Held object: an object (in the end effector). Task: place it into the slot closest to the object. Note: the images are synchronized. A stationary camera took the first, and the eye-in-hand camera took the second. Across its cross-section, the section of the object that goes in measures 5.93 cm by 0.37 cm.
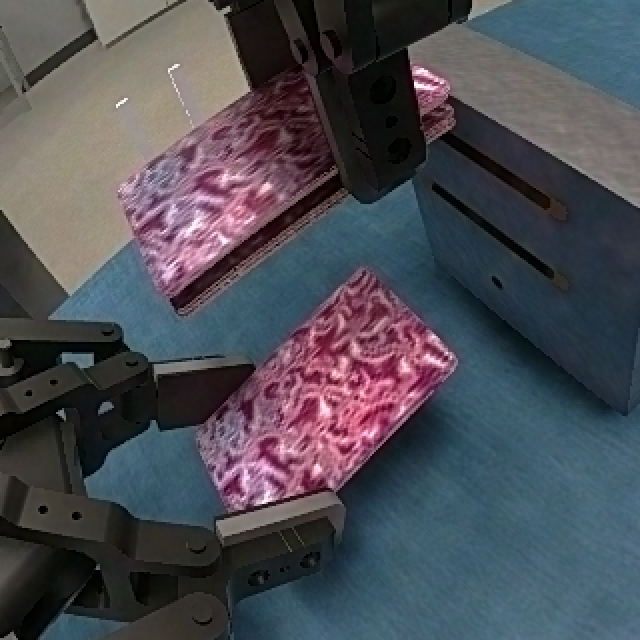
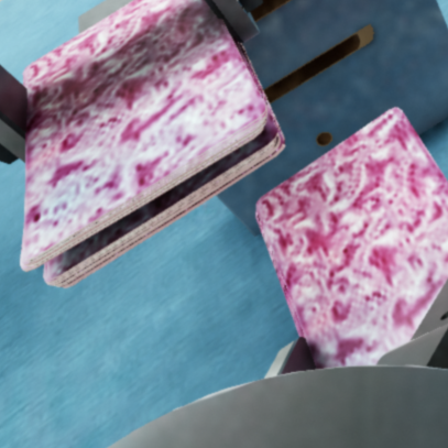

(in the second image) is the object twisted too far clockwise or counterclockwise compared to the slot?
counterclockwise
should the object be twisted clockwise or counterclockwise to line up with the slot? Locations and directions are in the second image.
clockwise
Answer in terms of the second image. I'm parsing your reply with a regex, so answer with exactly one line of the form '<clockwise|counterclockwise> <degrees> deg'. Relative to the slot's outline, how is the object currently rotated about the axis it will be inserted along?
counterclockwise 5.2 deg
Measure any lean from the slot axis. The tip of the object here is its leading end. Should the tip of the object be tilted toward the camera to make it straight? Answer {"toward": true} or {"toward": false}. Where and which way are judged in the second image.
{"toward": false}
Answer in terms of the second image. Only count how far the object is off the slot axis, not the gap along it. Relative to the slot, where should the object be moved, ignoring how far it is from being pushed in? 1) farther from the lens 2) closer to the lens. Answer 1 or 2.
2
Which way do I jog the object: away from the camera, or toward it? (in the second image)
toward
